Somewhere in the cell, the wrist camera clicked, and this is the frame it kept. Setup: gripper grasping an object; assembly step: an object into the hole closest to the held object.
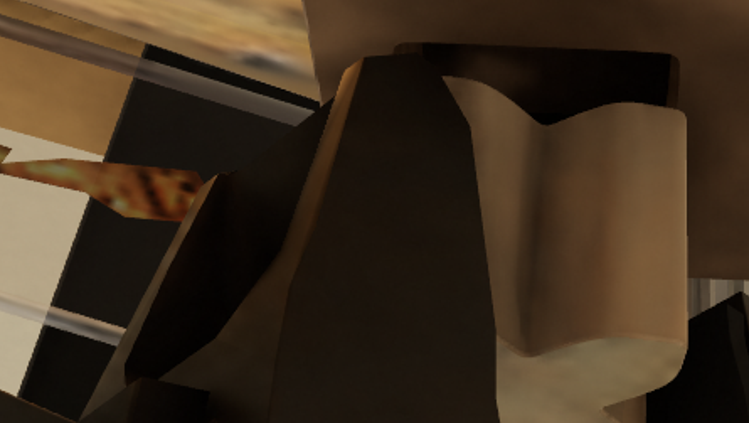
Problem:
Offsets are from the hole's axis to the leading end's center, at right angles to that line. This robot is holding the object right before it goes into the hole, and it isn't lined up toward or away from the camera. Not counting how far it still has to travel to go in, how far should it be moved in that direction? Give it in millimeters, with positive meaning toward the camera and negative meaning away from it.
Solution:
+2.1 mm

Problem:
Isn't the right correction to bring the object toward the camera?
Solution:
Yes

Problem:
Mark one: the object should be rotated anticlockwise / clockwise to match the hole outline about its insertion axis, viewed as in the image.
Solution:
anticlockwise

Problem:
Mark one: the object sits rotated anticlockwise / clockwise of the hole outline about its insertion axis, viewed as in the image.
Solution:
clockwise

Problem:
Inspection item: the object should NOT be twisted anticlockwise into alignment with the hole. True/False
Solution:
False
